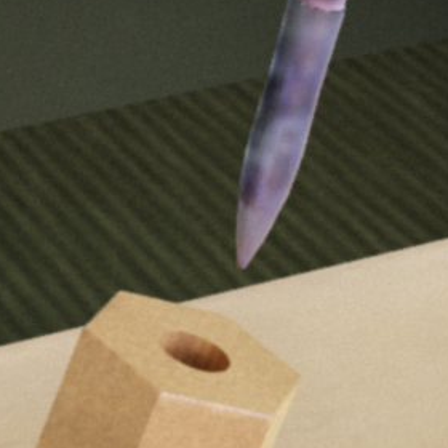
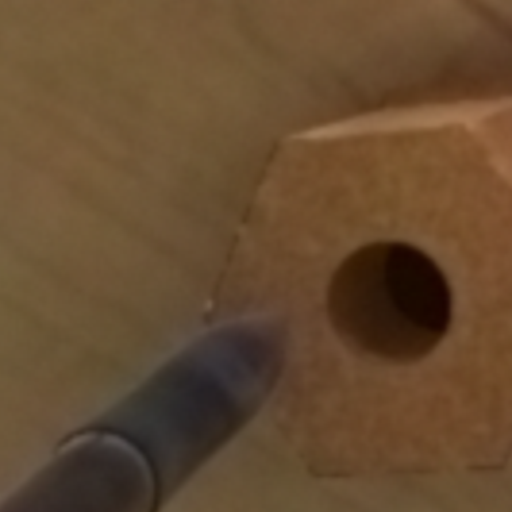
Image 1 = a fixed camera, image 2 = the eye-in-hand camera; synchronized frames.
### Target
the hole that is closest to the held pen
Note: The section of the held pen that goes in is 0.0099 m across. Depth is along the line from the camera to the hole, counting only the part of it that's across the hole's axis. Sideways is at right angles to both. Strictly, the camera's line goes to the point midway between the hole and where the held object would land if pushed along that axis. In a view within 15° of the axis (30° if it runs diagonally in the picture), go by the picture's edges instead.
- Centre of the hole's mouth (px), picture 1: (194, 351)
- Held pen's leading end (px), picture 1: (241, 266)
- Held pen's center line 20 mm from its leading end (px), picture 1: (271, 163)
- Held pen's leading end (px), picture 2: (283, 322)
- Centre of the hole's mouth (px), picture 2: (388, 304)
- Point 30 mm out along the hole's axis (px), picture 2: (302, 354)
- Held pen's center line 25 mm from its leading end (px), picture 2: (203, 394)
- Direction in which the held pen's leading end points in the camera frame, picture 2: [0.28, -0.23, 0.93]
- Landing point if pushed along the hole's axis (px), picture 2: (329, 297)
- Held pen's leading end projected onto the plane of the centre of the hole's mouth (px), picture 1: (210, 342)
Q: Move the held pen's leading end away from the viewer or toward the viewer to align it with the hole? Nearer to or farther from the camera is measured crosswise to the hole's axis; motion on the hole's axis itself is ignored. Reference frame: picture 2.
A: Toward
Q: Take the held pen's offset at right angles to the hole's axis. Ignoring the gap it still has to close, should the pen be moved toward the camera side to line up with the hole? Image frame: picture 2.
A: Yes
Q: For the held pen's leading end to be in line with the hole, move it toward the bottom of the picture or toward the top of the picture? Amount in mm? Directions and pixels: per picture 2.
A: 3.6 mm down
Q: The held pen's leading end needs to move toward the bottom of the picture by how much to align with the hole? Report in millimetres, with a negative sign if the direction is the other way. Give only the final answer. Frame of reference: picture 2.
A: +3.6
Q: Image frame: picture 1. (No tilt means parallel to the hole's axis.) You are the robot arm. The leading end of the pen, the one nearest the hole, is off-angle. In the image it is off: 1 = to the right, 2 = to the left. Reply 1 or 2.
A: 1
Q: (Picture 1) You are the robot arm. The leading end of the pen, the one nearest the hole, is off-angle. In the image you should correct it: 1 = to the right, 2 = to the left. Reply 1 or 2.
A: 2
